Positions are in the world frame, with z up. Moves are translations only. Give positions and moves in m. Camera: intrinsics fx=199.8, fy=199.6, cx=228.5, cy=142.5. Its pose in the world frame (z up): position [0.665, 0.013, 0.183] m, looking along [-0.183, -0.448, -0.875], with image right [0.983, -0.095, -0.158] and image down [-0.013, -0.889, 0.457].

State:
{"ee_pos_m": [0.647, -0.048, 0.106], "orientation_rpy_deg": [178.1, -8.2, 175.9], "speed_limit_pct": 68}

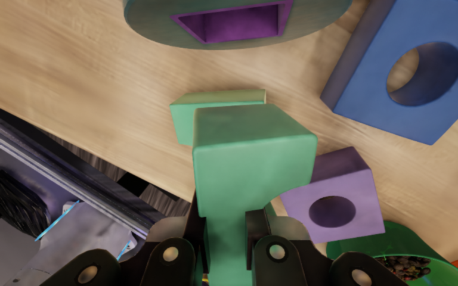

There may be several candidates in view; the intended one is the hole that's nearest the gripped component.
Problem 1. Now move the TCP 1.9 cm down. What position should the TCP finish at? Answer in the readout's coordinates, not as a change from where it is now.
[0.647, -0.048, 0.087]
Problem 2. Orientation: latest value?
[178.1, -8.2, 175.9]
